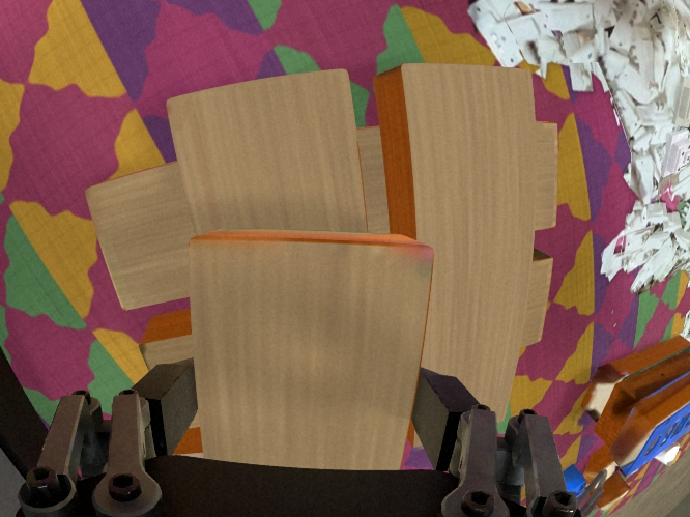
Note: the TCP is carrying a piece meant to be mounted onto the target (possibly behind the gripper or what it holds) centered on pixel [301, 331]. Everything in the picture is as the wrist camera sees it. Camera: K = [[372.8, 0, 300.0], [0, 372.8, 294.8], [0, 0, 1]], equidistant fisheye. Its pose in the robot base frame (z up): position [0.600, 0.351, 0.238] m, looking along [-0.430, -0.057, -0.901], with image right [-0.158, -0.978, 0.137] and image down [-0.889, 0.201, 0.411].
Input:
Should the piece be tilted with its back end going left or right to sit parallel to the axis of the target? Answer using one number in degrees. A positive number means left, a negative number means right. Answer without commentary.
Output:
-7
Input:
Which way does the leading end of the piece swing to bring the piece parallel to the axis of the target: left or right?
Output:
Left
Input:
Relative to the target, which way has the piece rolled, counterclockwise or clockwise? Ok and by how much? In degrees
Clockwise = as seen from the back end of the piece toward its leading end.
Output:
Clockwise, 11 degrees
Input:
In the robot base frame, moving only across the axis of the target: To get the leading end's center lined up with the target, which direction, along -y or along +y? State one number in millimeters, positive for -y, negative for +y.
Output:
0.4
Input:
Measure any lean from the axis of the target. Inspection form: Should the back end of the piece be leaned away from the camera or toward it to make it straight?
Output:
The back end should be leaned 12° away from the camera.
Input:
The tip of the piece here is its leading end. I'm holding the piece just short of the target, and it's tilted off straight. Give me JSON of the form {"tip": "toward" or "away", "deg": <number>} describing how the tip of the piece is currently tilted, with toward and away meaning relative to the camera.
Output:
{"tip": "away", "deg": 12}
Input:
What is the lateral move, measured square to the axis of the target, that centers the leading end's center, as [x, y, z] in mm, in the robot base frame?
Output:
[-0.9, -0.4, 0.0]
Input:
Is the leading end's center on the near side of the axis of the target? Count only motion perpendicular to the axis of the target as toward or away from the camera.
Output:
Yes
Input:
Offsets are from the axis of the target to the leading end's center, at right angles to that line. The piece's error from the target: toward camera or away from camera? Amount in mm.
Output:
Toward camera, 0.9 mm.
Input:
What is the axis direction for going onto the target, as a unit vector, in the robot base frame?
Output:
[0.00, 0.00, -1.00]
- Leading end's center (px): (307, 356)
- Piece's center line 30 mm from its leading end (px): (305, 389)
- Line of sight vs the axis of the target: 31 degrees
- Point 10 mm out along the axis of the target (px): (304, 341)
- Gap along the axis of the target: 23.8 mm
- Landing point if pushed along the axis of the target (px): (300, 330)
